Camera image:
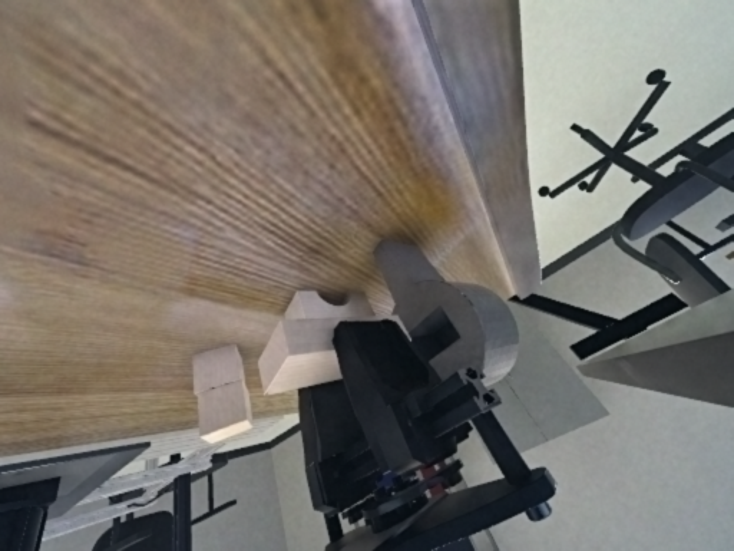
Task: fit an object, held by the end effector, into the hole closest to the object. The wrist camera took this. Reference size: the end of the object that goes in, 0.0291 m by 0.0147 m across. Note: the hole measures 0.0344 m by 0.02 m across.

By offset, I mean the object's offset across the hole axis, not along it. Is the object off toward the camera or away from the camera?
away from the camera

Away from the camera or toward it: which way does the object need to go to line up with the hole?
toward

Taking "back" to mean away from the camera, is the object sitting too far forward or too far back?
too far back
